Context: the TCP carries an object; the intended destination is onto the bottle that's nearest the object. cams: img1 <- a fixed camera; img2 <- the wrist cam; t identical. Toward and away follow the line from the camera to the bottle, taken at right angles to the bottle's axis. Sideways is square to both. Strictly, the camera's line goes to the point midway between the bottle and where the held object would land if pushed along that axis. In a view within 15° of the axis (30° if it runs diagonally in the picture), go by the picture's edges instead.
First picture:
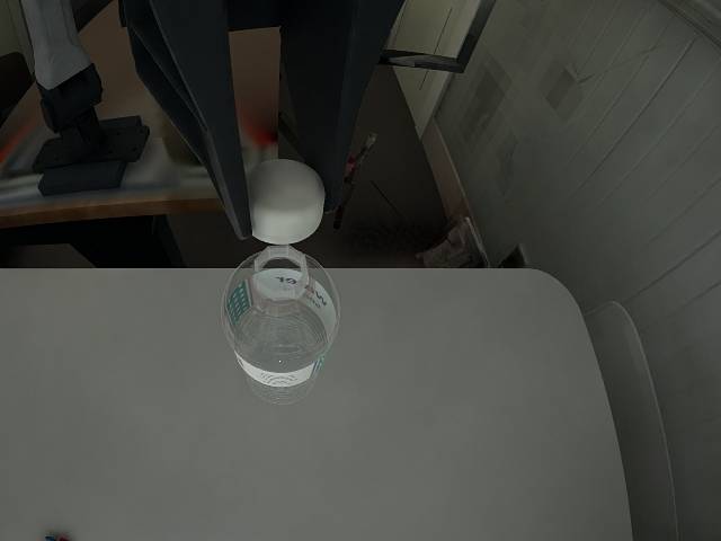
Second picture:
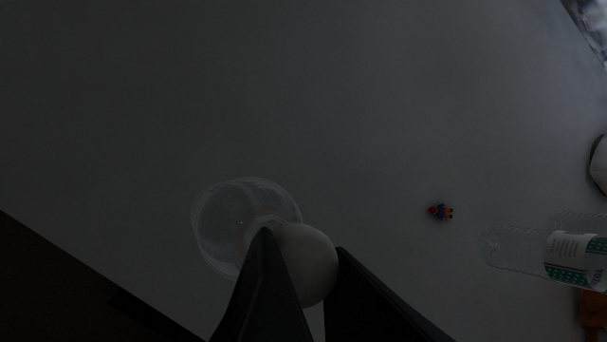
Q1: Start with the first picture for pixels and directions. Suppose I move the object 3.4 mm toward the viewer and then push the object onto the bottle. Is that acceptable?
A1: Yes. It's already straight, so go ahead.
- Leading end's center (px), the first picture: (281, 210)
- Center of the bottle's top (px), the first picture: (280, 266)
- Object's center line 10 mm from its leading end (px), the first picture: (282, 190)
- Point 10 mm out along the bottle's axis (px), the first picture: (281, 254)
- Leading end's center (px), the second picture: (292, 260)
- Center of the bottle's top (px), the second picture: (272, 239)
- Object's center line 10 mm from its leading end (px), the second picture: (301, 267)
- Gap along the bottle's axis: 33.1 mm
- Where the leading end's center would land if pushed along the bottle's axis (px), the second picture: (269, 246)
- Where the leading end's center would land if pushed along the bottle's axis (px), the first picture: (279, 259)
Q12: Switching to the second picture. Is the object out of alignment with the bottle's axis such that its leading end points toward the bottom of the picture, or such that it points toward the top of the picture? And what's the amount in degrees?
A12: Up, 1.4 degrees
